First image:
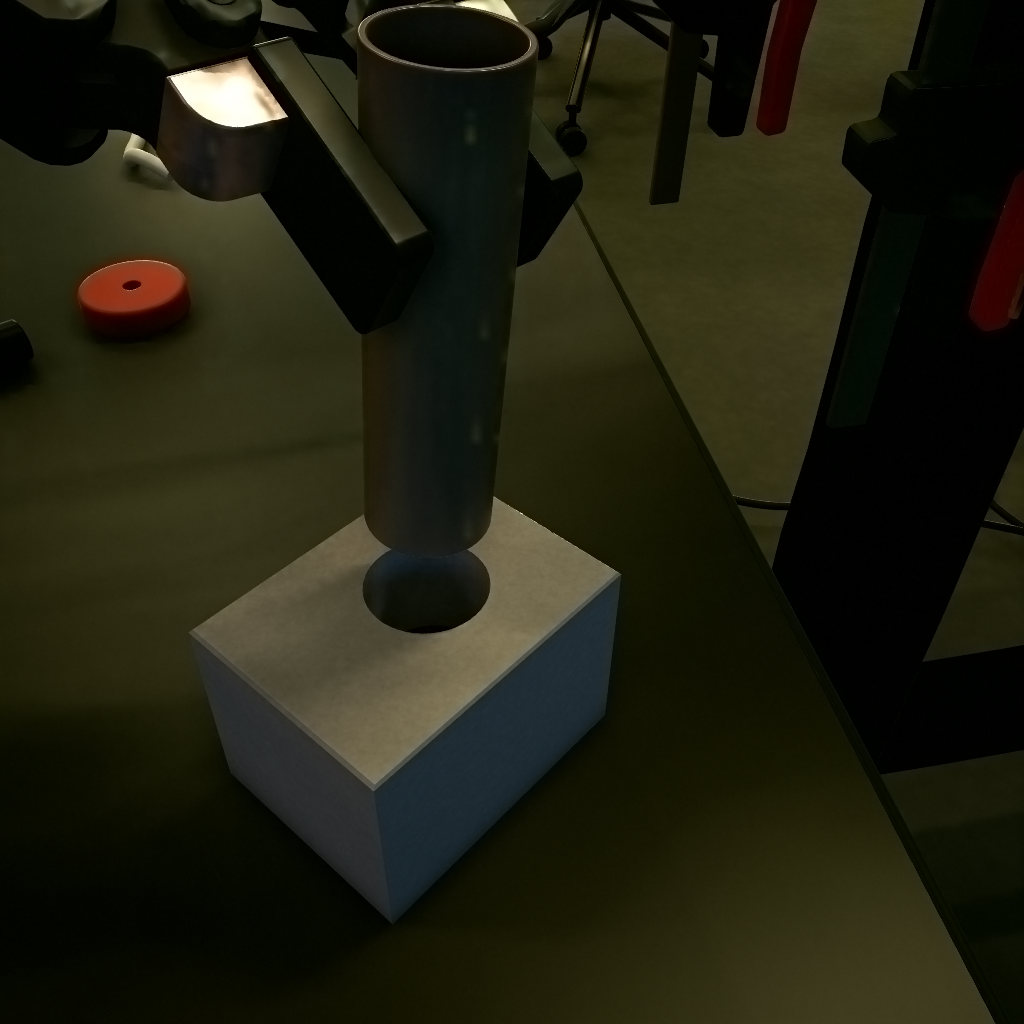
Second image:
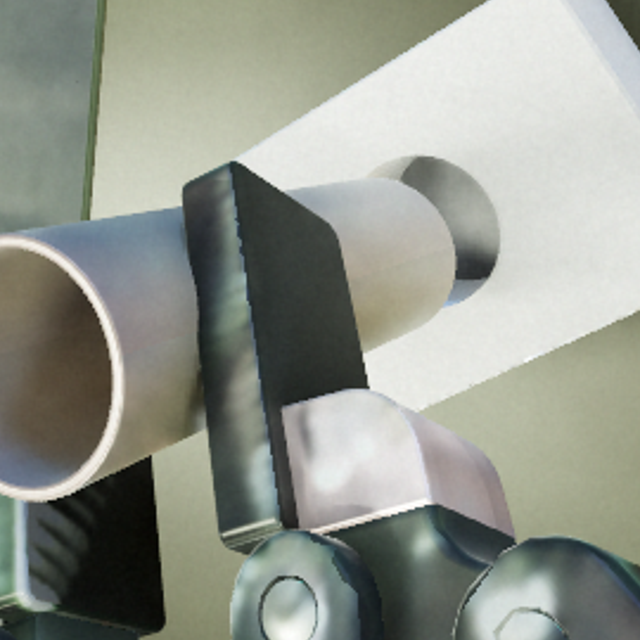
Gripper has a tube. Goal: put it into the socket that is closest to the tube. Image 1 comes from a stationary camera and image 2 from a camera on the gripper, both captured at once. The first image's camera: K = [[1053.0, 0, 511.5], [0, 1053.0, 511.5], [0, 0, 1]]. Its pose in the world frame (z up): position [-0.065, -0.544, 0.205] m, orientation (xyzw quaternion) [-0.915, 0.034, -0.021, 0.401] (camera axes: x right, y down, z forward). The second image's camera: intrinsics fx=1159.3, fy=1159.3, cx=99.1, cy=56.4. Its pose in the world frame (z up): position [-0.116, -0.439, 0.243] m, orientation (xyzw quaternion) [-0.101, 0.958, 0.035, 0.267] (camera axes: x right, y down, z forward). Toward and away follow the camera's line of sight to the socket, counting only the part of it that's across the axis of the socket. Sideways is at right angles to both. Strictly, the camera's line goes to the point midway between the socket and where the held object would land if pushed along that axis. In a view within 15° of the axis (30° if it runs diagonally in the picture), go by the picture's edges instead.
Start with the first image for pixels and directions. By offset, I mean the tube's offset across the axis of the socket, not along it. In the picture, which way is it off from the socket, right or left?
right
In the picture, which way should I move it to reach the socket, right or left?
left
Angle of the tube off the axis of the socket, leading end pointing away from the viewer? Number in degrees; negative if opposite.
+1
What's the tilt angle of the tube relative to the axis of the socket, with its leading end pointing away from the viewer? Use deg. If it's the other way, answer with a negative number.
+1
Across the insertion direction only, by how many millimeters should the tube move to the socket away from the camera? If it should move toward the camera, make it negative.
-1 mm
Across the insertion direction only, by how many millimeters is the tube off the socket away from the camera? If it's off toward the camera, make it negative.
+1 mm
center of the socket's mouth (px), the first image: (426, 584)
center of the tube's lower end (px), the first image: (428, 512)
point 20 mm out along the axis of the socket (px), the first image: (422, 512)
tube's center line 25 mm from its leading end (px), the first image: (432, 410)
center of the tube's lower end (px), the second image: (378, 256)
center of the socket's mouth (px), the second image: (420, 231)
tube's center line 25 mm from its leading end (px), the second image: (309, 276)
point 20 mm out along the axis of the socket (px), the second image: (384, 250)
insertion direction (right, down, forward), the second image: [0.52, -0.01, 0.85]
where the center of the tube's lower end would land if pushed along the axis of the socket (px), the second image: (412, 238)
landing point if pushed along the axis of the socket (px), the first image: (432, 579)
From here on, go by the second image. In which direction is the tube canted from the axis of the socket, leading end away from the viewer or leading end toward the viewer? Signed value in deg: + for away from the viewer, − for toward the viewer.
-2
